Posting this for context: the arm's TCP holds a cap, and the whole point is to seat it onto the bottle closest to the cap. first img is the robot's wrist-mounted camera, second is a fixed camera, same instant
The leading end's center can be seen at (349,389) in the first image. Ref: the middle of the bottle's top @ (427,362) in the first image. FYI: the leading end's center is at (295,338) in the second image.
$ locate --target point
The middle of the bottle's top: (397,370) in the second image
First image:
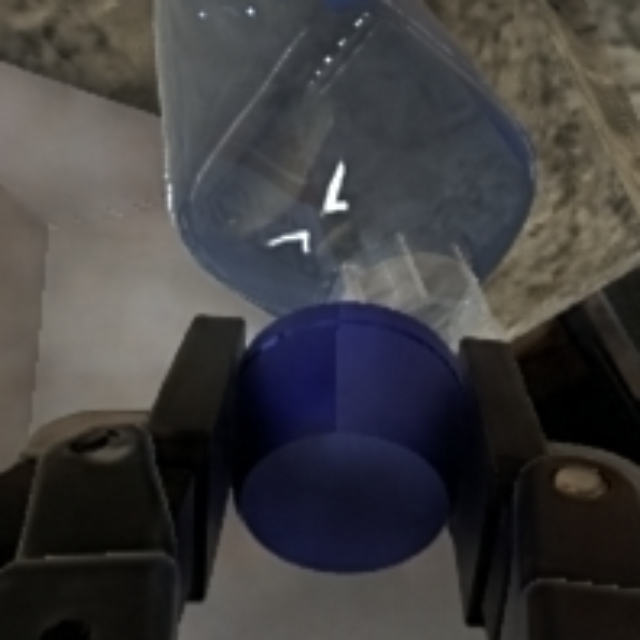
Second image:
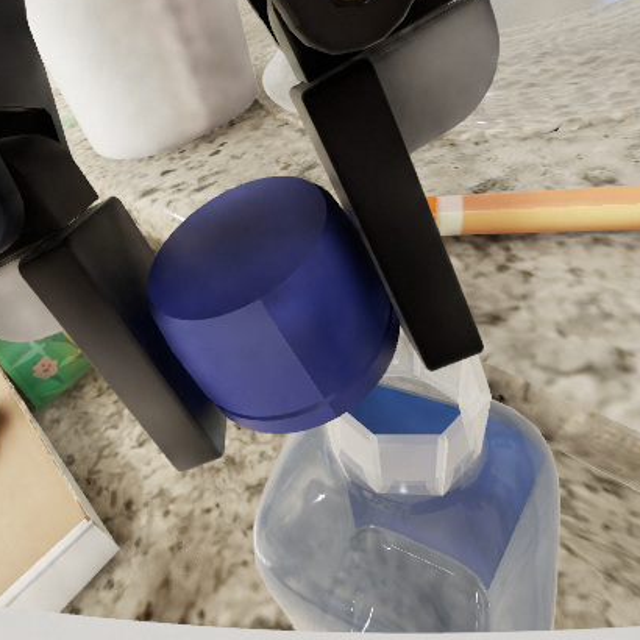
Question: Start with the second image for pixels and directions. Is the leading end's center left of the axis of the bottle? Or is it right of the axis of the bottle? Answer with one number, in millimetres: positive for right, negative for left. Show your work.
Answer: Leading end at (295,338), bottle at (397,370)
Gap along the axis ≈ 9.0 mm
Pushed straight on, it lands at (305,372)
Its miss has a component of 92.0 px left
Scale that way ≈ 6.26 px/mm
Offset = 92.0 / 6.26 = 14.7 mm
Answer: -14.7
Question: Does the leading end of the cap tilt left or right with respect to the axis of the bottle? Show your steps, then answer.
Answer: Leading end at (295,338)
20 mm back along its center line: (236,248)
If it were straight, that would be at (268,237)
The difference has a component of 33.1 px left
At about 7.77 px/mm, that's 33.1 / 7.77 = 4.3 mm
Its back end leans asin(4.3 / 20) = 12° that way, so its leading end points right
Answer: right
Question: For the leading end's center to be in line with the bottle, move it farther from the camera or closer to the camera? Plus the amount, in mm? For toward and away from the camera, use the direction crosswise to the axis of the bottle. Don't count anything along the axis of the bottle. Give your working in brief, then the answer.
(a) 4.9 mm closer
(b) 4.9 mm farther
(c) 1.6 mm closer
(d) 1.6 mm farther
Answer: The second image: leading end at (295,338), bottle at (397,370)
The first image: leading end at (349,389), bottle at (427,362)
Let g be the gap along the axis, d the offset away from the second image's camera, and s the offset to the right in the second image
s ≈ -14.7 mm
In the second image it looks 4.4 mm out along the axis: 0.58 g + 0.8 d + 0.14 s = 4.4
In the first image it looks -0.5 mm out along the axis: 0.7 g - 0.6 d + 0.39 s = -0.5
Solving: g = 8.9 mm, d = 1.6 mm
Answer: c
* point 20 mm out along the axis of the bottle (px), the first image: (464,458)
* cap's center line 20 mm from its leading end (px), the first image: (344,499)
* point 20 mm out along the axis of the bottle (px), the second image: (394,279)
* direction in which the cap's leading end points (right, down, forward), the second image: [0.46, 0.66, 0.60]
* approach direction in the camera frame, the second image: [0.25, 0.73, 0.64]
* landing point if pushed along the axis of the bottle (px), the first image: (338,348)
